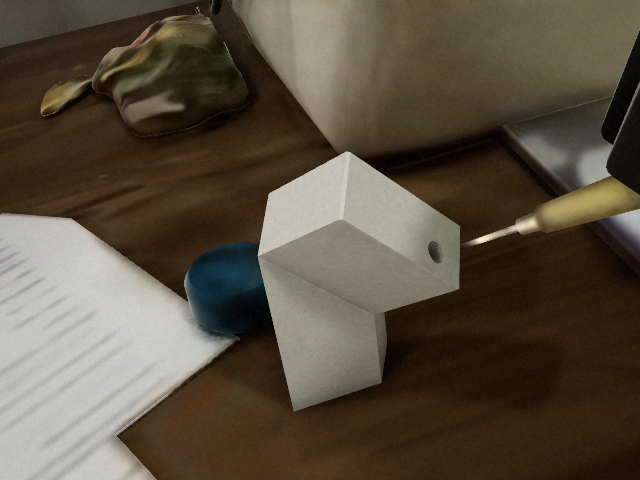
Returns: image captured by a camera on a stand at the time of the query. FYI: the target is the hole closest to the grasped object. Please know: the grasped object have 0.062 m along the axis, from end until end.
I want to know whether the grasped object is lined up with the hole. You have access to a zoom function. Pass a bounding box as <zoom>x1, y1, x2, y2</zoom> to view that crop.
<zoom>390, 120, 600, 330</zoom>
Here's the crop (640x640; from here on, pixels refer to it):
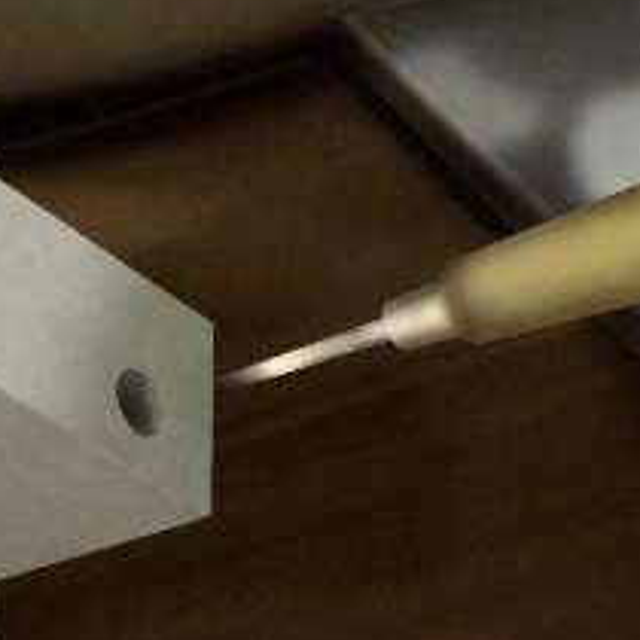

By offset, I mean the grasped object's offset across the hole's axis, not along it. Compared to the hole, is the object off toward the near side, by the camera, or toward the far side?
Toward the far side, 8.9 mm.

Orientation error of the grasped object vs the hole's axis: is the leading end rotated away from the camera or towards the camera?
towards

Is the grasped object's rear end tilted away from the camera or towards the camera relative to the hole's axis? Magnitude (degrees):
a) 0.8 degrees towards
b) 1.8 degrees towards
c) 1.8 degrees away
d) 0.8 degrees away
c

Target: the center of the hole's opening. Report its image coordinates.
[139, 403]

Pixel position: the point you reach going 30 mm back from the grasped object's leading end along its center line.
[566, 269]

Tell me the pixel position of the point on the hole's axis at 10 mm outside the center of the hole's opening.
[246, 364]

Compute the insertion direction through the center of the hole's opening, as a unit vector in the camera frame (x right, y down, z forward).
[-0.67, 0.29, 0.68]

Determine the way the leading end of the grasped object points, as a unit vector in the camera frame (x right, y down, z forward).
[-0.70, 0.29, 0.65]

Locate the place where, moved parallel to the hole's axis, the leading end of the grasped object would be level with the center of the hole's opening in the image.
[202, 391]

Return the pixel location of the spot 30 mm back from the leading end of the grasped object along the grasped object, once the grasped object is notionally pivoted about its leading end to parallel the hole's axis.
[558, 265]

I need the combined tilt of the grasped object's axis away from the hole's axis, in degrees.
2.0 degrees
